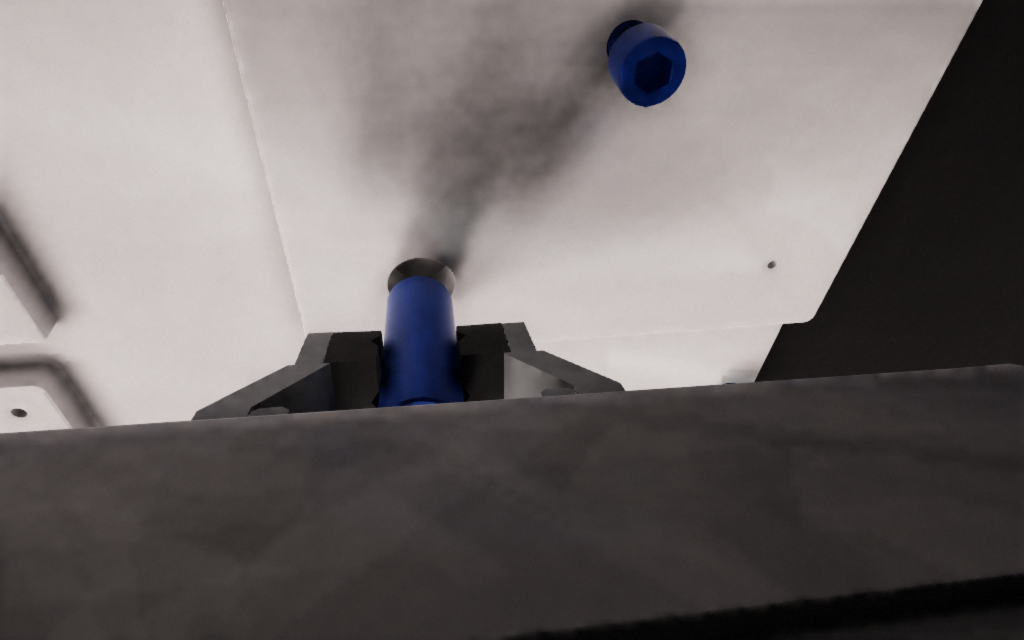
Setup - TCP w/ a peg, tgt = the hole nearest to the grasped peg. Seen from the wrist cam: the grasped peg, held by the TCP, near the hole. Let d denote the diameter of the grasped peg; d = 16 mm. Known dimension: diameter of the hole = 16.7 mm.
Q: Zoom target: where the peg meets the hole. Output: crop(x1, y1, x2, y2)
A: crop(320, 190, 590, 460)
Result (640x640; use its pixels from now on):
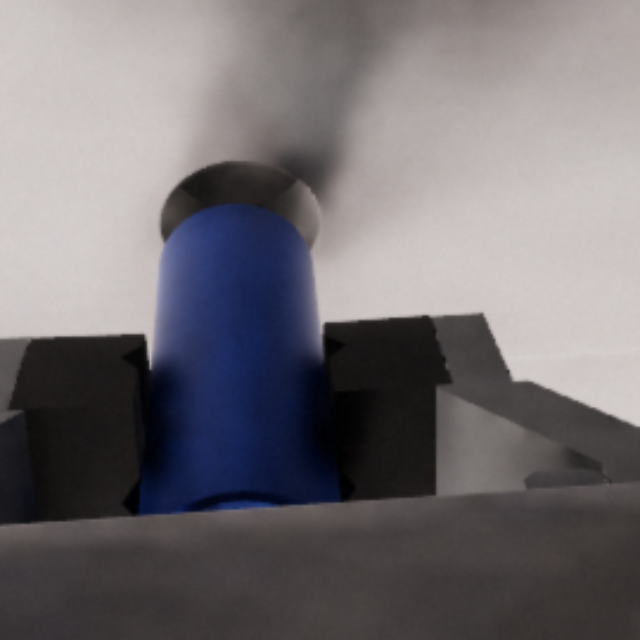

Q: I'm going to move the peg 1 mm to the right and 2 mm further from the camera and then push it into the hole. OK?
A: No. That move goes the wrong way. Tilt the peg's back end 13 degrees further from the camera, pivoting on its leading end. Shift the peg 1 mm to the right and 2 mm nearer to the camera. Then push it straight in.
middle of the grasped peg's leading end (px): x=236, y=270
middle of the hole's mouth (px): x=241, y=224
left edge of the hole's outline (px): x=160, y=229
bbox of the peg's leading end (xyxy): [158, 201, 312, 335]
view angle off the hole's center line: 39 degrees
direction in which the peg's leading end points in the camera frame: [-0.14, -0.50, 0.85]
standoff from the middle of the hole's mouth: 6 mm
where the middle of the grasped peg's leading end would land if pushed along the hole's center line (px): x=234, y=236
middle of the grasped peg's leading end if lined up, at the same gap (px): x=243, y=258
